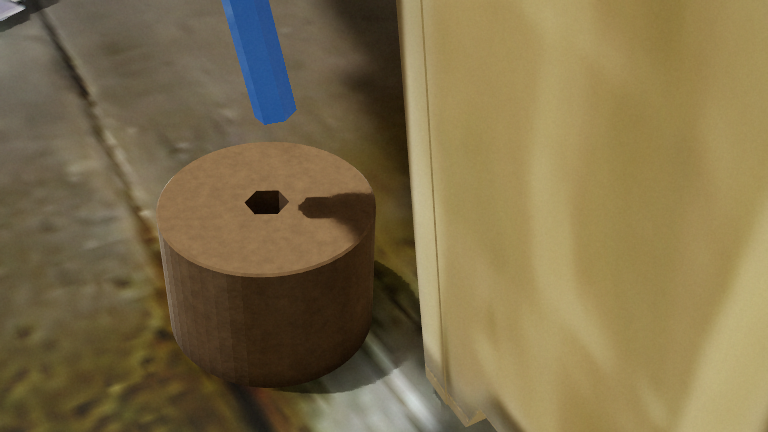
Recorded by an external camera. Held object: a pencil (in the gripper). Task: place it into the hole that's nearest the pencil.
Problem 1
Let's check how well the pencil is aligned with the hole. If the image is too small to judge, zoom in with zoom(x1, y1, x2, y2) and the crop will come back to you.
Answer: zoom(70, 0, 390, 320)
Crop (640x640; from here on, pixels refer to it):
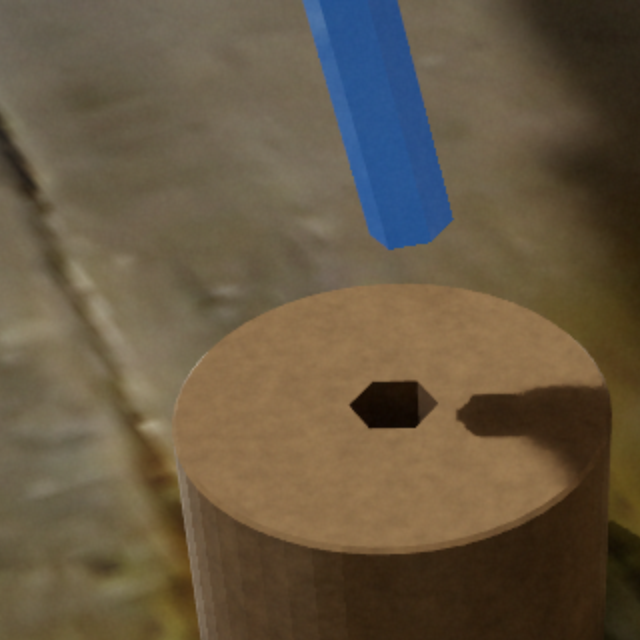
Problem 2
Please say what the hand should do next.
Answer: Swing the pencil's top 11 degrees right and 3 degrees toward the camera, pivoting on its lower end. Move the pencil 2.9 mm left and 1.1 mm away from the camera. Then push it straight in.
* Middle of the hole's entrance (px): (393, 404)
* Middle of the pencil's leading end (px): (411, 226)
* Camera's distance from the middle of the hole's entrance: 23.7 cm
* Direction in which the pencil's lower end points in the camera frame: [0.17, 0.79, 0.59]
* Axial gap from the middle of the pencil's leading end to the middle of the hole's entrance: 25.3 mm
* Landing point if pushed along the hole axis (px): (419, 408)
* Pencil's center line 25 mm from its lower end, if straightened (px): (402, 19)
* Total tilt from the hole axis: 12 degrees
